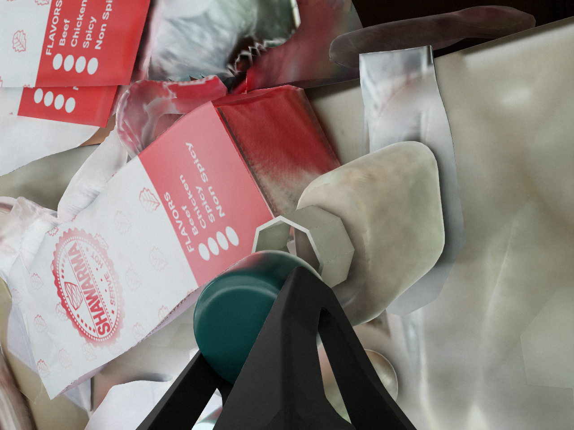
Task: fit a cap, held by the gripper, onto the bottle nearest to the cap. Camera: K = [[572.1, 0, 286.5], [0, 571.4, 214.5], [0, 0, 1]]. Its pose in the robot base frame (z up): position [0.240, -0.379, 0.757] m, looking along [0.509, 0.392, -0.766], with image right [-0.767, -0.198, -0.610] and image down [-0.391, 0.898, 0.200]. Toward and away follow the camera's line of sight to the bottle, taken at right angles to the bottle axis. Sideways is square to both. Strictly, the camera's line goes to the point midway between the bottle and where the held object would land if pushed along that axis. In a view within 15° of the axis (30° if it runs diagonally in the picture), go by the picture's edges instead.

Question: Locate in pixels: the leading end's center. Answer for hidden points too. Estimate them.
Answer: [276, 305]

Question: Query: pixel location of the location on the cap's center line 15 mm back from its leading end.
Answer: [257, 324]

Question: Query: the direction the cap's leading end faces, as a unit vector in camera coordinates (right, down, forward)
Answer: [0.34, -0.22, 0.91]

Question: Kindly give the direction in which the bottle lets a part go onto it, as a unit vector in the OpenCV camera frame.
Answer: [0.61, -0.20, 0.77]

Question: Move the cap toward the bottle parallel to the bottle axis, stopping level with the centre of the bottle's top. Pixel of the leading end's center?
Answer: [298, 294]

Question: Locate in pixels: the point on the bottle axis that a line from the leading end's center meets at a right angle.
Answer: [263, 270]

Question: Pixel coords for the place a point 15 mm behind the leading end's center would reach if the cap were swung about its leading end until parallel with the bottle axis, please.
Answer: [244, 322]

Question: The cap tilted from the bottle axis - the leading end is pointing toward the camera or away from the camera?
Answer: Away

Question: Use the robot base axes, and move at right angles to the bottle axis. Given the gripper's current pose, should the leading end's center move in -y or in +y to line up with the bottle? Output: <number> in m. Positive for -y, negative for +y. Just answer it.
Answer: 0.0085

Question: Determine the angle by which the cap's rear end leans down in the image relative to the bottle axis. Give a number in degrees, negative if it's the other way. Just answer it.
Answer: 9

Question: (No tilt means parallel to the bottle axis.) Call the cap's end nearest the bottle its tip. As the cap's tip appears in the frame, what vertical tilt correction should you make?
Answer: Tip tilted down

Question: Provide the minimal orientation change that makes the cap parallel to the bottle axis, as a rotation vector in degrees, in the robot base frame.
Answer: [-5, 17, 0]

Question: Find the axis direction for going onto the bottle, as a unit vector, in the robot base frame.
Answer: [0.00, 0.00, -1.00]

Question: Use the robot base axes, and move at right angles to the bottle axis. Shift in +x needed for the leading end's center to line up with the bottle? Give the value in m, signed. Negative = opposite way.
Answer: 0.0077
